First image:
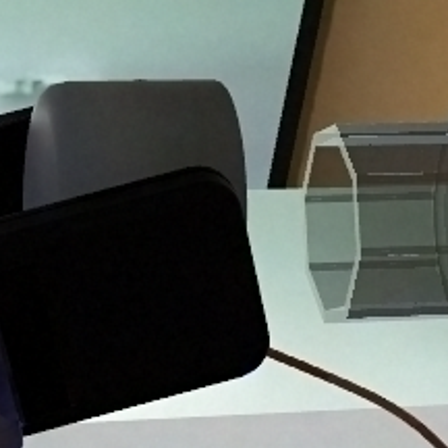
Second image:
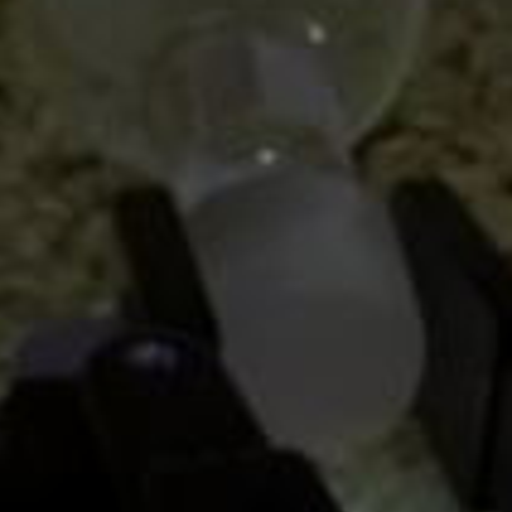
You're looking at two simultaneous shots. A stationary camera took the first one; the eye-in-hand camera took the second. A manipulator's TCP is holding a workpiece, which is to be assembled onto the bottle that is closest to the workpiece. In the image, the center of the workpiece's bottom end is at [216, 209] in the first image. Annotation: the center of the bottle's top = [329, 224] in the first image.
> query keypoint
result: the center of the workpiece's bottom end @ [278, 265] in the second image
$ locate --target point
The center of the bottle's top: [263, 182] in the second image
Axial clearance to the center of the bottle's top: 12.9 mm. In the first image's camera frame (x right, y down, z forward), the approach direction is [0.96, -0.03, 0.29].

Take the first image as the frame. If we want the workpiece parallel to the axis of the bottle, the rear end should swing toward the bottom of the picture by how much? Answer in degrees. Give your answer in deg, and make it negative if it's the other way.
2
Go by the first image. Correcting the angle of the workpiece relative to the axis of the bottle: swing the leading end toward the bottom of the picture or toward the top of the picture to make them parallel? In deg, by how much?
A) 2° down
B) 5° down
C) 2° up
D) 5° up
C
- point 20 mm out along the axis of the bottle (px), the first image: [152, 229]
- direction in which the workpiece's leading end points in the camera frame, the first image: [0.96, -0.01, 0.28]
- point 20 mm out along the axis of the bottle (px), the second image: [286, 293]
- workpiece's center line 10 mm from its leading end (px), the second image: [292, 326]
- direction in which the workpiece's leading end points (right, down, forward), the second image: [0.03, -0.57, 0.82]
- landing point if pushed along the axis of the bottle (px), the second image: [264, 195]
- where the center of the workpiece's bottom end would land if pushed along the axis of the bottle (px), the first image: [329, 206]
